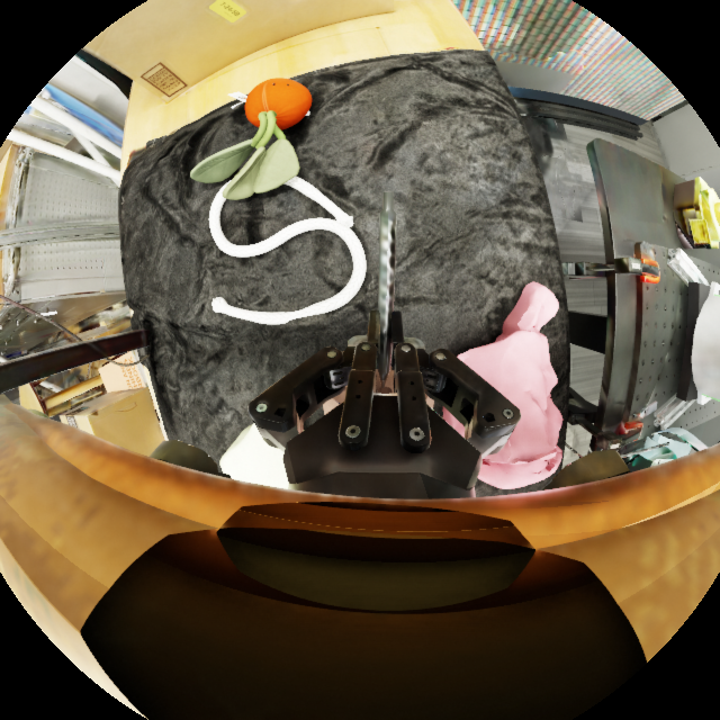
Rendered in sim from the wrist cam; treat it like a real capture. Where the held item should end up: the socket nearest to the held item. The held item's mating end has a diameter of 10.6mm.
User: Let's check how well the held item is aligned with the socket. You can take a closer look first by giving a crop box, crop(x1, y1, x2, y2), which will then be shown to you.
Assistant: crop(330, 340, 450, 460)
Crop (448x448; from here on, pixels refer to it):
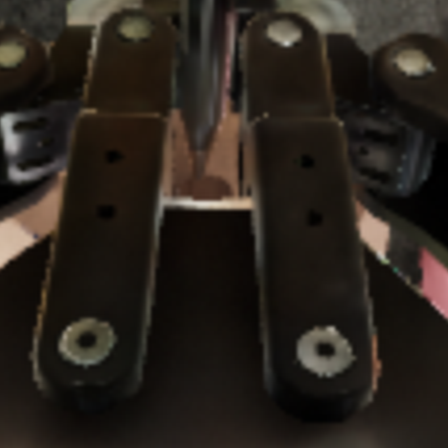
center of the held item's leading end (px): (198, 177)
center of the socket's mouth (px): (205, 193)
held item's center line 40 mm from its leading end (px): (205, 19)
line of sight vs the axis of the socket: 48°
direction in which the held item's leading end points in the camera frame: [0.01, 0.81, 0.59]
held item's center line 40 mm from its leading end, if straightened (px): (200, 19)
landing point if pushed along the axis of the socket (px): (198, 187)

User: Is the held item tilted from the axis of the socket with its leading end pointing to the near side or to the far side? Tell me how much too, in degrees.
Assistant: 0°

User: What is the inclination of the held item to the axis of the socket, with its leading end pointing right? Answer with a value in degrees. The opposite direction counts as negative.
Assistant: -1
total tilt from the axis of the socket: 1°
